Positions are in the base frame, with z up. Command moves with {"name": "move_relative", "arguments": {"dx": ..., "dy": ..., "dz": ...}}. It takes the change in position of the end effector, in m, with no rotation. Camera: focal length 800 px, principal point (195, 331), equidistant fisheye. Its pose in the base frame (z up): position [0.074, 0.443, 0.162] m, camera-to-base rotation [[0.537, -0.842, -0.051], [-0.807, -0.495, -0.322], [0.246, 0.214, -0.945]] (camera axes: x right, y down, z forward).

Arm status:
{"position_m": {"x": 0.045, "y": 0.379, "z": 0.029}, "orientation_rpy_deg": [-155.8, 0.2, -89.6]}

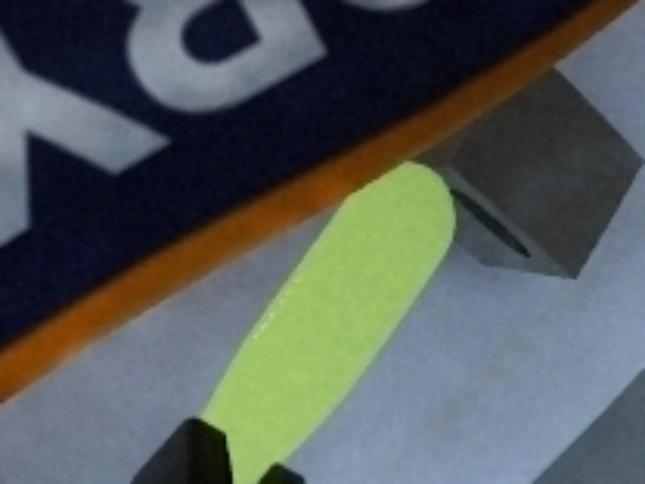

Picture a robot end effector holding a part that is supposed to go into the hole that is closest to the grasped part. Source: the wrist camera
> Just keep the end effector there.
{"name": "move_relative", "arguments": {"dx": 0.000, "dy": 0.000, "dz": 0.000}}
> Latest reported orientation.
[-155.8, 0.2, -89.6]
